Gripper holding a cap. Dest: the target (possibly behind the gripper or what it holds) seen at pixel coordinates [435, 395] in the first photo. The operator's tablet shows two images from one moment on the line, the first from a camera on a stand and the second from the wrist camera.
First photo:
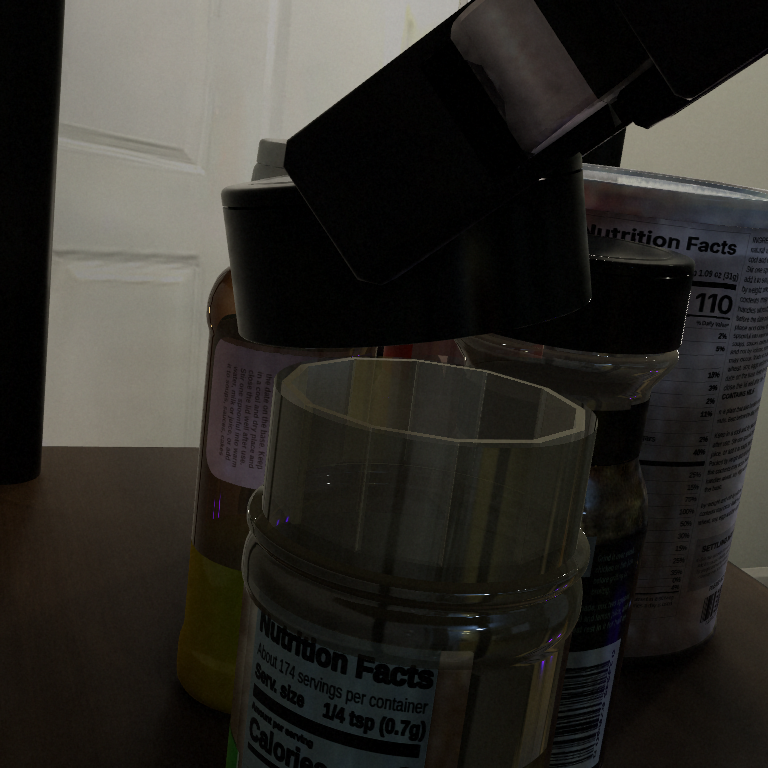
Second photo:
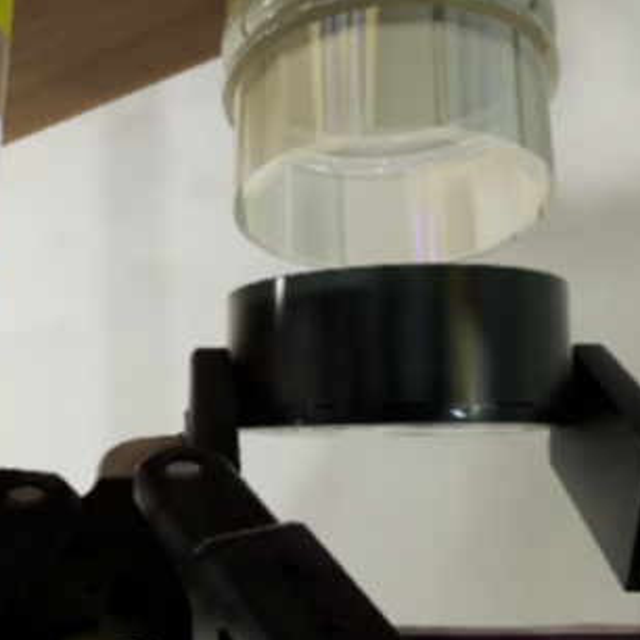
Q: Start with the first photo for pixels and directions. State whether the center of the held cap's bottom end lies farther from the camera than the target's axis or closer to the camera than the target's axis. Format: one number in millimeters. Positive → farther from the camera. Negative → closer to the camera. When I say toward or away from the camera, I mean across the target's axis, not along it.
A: 0.4
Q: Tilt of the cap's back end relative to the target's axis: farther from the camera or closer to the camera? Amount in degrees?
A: 1 degree farther
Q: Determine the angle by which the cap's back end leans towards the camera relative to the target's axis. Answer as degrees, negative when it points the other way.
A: -1
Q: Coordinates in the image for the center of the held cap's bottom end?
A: (414, 312)
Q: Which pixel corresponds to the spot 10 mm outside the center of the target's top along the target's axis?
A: (444, 333)
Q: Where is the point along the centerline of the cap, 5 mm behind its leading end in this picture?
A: (410, 280)
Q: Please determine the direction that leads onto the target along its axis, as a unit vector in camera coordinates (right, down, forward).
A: [-0.12, 0.96, 0.24]
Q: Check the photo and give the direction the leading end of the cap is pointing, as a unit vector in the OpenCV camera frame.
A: [0.10, 0.97, 0.21]
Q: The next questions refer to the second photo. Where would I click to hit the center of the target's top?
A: (390, 211)
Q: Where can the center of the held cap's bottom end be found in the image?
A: (391, 295)
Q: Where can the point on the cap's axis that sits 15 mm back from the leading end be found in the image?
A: (393, 387)
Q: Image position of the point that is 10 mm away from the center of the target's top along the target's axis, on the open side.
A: (392, 267)
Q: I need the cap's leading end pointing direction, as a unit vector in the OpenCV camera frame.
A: [-0.01, -1.00, 0.08]
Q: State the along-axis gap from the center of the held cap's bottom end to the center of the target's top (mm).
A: 12.6
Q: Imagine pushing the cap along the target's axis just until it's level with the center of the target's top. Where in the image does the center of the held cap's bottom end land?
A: (388, 225)
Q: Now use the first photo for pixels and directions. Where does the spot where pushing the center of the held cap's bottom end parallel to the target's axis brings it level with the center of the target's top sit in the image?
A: (403, 390)
